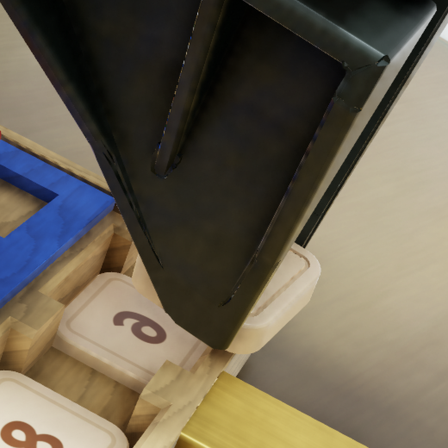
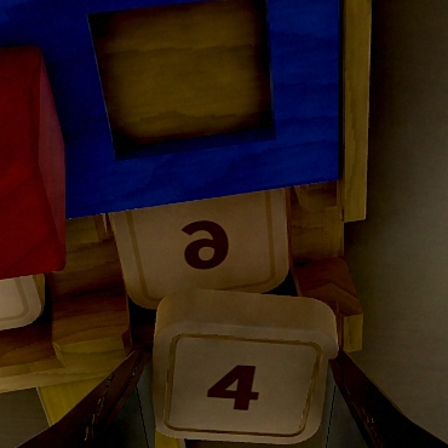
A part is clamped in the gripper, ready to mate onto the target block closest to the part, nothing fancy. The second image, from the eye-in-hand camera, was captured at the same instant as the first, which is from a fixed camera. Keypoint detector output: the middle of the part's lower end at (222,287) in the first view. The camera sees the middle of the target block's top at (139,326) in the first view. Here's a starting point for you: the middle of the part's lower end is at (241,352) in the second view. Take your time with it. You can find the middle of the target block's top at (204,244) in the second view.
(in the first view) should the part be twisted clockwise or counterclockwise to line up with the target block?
counterclockwise
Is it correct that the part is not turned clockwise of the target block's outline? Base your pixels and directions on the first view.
No
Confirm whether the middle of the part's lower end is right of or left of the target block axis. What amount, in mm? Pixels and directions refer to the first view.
right, 12 mm
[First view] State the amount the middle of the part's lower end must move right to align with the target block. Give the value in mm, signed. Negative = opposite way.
-12
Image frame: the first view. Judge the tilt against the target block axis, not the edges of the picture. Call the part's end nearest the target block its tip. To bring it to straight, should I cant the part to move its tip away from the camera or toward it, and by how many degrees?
Tip toward the camera, 8°
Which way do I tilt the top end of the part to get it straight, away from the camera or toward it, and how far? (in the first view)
Away from the camera, 8 degrees
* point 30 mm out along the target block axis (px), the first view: (189,199)
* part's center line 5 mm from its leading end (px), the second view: (241,376)
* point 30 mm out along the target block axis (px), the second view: (229,384)
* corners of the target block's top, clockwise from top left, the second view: (103,191), (285,165), (291,290), (131,316)
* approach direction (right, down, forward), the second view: [-0.20, -0.66, 0.72]
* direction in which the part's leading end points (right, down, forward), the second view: [-0.05, -0.65, 0.76]
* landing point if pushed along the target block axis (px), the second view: (229,290)
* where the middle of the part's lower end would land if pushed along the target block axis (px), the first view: (197,346)
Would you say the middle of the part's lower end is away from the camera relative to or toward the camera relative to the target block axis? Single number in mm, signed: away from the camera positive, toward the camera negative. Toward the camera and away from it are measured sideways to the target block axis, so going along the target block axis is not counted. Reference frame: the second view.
12
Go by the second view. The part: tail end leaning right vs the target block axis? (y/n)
no
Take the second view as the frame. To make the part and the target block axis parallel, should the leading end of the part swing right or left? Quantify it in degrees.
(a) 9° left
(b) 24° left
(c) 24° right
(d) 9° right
a
